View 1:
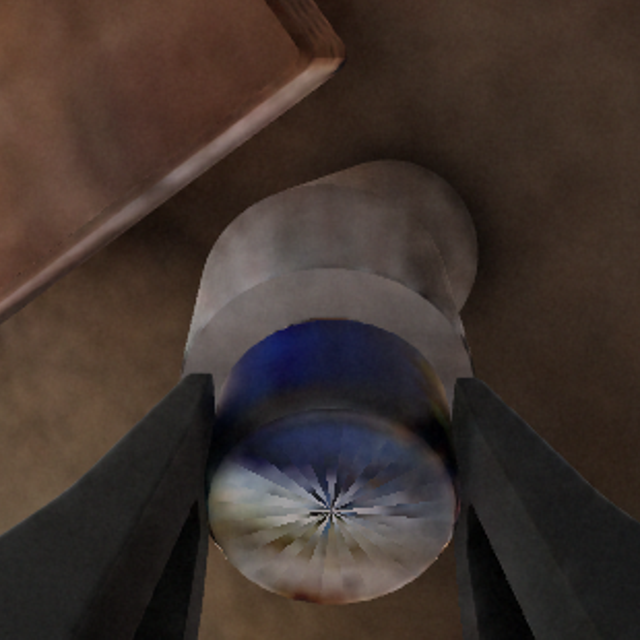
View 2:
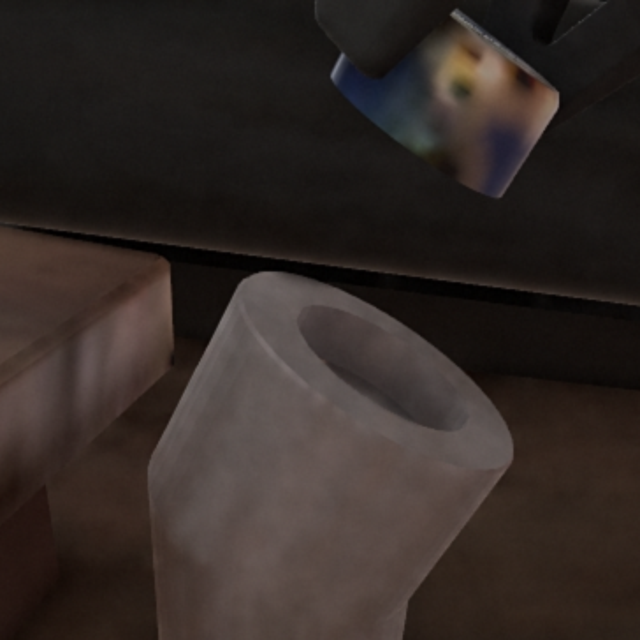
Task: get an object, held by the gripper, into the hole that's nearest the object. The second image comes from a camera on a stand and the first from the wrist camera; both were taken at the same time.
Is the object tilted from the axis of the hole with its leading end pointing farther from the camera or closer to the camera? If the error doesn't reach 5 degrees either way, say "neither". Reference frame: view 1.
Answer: neither
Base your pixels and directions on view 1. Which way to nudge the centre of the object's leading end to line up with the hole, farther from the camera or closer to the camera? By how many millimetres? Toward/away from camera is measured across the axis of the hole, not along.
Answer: Farther, 17.6 mm
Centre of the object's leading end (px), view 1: x=332, y=419
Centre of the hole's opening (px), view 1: x=327, y=399
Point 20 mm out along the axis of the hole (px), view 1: x=330, y=482
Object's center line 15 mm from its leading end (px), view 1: x=332, y=503
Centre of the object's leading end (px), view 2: x=419, y=135
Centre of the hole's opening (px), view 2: x=386, y=366
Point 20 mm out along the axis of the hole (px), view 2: x=455, y=256
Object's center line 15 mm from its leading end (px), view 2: x=475, y=38
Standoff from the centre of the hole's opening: 29.3 mm
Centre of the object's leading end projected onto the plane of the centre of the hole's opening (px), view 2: x=326, y=300
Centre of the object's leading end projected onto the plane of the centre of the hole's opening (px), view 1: x=328, y=305
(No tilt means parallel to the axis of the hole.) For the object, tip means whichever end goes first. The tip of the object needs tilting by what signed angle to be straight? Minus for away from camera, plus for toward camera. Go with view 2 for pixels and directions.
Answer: +2°
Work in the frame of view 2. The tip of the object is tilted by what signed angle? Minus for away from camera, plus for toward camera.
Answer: -2°
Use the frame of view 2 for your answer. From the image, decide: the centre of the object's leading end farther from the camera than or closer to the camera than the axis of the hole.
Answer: Farther
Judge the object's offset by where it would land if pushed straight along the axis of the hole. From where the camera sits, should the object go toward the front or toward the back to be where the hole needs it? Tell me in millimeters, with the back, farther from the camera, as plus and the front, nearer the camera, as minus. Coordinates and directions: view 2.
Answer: -11.5 mm
